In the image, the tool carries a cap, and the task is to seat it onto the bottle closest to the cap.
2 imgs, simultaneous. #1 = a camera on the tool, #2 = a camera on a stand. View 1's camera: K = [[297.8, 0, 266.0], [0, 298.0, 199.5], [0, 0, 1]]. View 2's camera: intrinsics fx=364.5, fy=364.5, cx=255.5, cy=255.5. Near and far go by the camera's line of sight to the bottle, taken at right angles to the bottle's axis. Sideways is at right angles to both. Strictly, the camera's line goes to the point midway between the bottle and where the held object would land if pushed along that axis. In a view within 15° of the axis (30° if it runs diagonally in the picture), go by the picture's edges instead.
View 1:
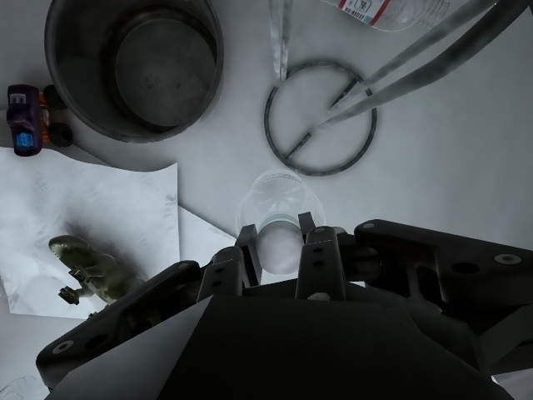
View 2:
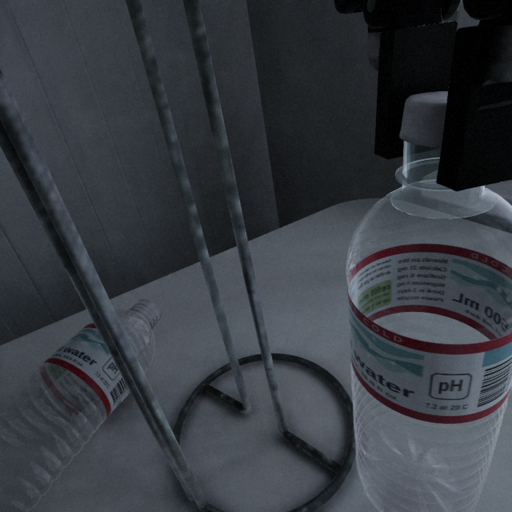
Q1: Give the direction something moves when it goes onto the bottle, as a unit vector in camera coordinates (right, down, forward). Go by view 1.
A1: [0.02, -0.16, 0.99]

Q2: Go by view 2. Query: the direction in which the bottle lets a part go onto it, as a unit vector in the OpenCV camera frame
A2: [0.16, 0.85, 0.50]

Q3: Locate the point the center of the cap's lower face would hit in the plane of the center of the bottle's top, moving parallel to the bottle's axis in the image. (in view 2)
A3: (444, 170)

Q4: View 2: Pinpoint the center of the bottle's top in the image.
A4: (443, 170)

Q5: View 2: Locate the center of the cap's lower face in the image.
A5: (448, 136)

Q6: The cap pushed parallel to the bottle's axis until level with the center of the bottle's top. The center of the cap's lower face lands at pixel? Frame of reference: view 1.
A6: (280, 238)

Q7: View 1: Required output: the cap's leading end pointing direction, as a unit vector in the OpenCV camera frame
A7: [0.03, -0.27, 0.96]

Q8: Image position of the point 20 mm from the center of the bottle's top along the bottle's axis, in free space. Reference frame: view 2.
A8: (449, 103)

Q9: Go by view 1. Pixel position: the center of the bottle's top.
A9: (281, 238)

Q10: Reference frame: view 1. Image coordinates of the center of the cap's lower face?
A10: (281, 244)

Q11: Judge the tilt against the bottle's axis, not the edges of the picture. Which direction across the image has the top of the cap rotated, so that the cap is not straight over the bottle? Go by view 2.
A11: Right

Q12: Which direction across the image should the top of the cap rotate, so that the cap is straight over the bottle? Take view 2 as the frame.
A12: Left

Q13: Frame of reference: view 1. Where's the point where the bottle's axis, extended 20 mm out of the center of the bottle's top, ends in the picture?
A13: (281, 249)

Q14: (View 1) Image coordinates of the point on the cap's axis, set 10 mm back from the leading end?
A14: (281, 252)
